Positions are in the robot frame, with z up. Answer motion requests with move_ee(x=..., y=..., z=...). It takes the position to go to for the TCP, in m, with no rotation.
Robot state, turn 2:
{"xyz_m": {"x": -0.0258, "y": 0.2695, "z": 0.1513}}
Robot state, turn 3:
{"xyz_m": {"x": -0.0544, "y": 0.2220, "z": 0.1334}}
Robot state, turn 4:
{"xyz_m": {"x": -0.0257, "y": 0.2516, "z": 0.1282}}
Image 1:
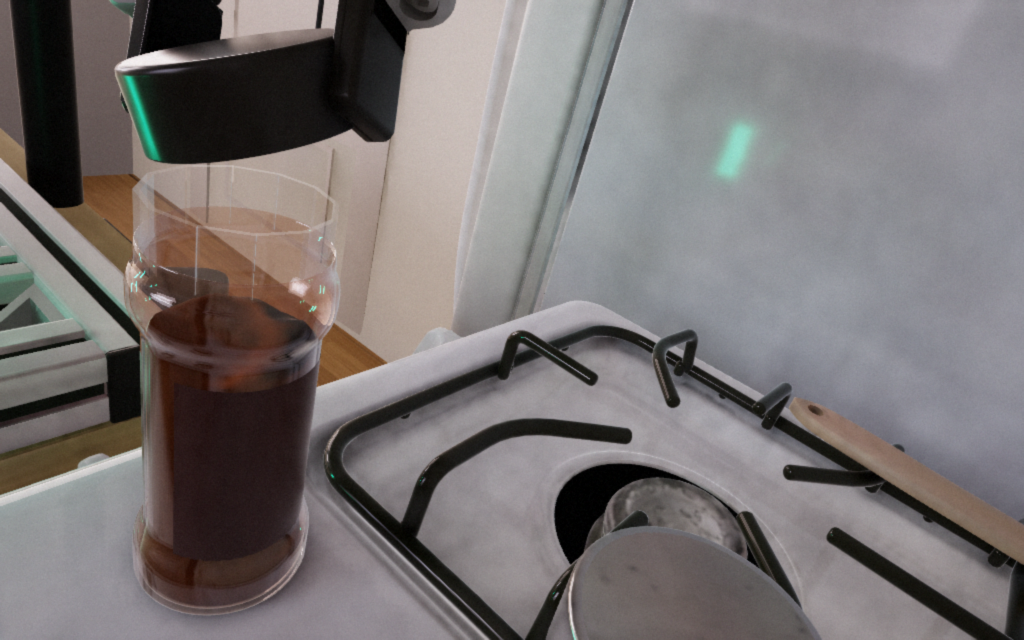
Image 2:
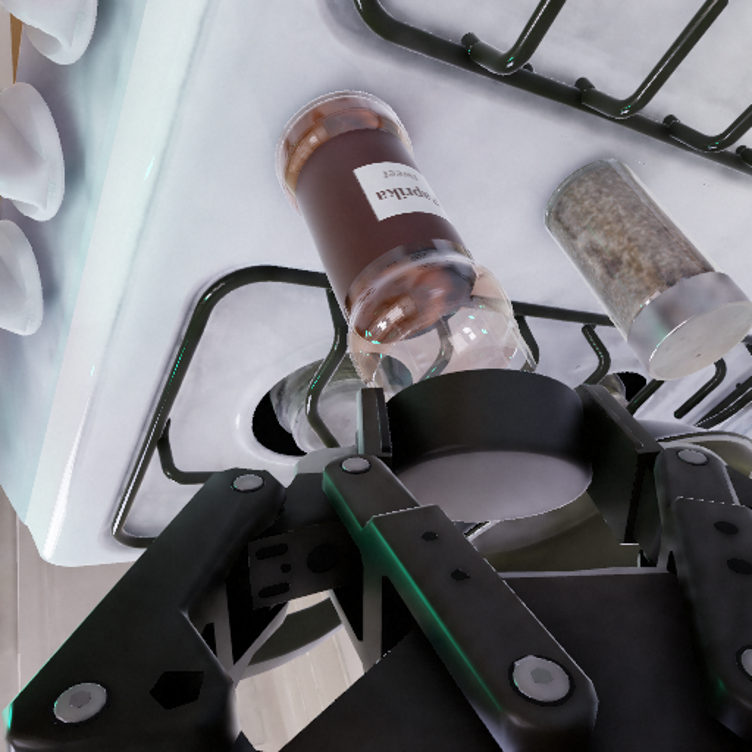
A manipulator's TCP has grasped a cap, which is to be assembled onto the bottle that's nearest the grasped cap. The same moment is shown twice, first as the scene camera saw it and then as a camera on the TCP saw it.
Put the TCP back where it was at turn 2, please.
move_ee(x=-0.0258, y=0.2695, z=0.1513)
